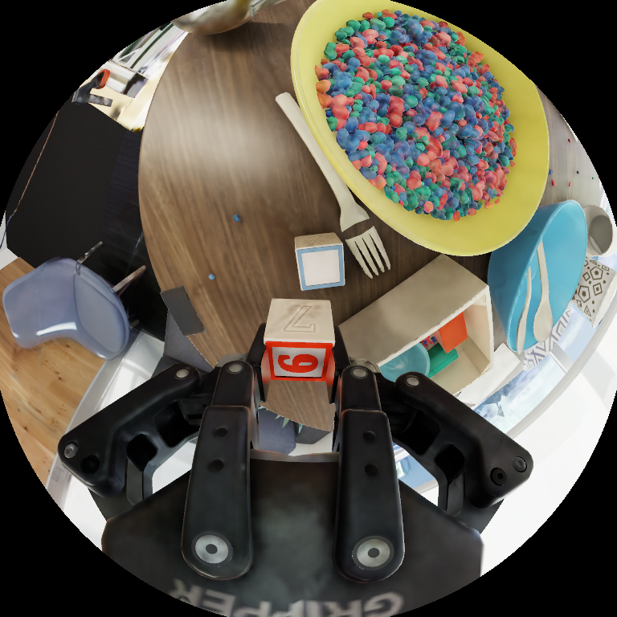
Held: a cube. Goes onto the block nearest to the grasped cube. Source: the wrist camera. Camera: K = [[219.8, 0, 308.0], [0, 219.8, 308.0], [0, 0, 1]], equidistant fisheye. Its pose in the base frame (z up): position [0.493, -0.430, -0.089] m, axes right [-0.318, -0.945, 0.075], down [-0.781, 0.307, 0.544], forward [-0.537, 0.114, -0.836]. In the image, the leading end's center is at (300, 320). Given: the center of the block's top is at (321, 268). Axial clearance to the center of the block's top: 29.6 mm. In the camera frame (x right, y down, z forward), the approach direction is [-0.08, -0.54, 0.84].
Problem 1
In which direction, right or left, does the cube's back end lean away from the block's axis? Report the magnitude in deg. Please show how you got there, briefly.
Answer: Leading end at (300, 320)
30 mm back along its center line: (298, 364)
If it were straight, that would be at (303, 359)
The difference has a component of 5.6 px left
At about 2.2 px/mm, that's 5.6 / 2.2 = 2.5 mm
Its back end leans asin(2.5 / 30) = 5° that way, so its leading end points right
Answer: left, 5°
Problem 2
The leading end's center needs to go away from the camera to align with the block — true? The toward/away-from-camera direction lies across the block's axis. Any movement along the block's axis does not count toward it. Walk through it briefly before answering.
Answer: Leading end at (300, 320), block at (321, 268)
Gap along the axis ≈ 29.6 mm
Pushed straight on, it lands at (298, 294)
Its miss has a component of 21.1 px away from the camera
Scale that way ≈ 1.38 px/mm
Offset = 21.1 / 1.38 = 15.3 mm
Answer: no
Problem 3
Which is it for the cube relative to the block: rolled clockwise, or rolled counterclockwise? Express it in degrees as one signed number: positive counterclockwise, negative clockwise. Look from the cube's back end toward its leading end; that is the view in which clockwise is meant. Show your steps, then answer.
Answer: Across its leading end, its midline runs from (272, 319) to (327, 321)
Matched to the block, that would run from (273, 322) to (327, 318)
So it's rolled about 9° clockwise
Answer: -9
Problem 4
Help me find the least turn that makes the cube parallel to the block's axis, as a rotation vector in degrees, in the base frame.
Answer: [6, 4, 0]
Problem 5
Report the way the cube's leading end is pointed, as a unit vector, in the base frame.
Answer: [0.07, -0.10, -0.99]
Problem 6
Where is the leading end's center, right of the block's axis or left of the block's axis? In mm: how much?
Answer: left, 18.0 mm
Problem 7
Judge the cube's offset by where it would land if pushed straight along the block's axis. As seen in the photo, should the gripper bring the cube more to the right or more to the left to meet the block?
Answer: It should bring it more to the right.
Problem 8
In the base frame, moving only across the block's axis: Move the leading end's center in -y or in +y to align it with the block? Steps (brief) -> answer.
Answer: Move right ≈ 18.0 mm, along [-0.16, -0.99, 0.00]
Move away from the camera ≈ -15.4 mm, along [-0.99, 0.16, 0.00]
y: 18.0 × -0.99 + -15.4 × 0.16 = -20.3 mm
Answer: -y
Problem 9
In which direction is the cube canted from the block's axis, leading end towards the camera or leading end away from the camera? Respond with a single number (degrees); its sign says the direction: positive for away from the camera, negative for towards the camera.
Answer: -5
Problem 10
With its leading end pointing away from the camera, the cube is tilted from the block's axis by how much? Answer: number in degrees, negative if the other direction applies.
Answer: -5
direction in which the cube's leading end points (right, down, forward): [-0.01, -0.62, 0.78]
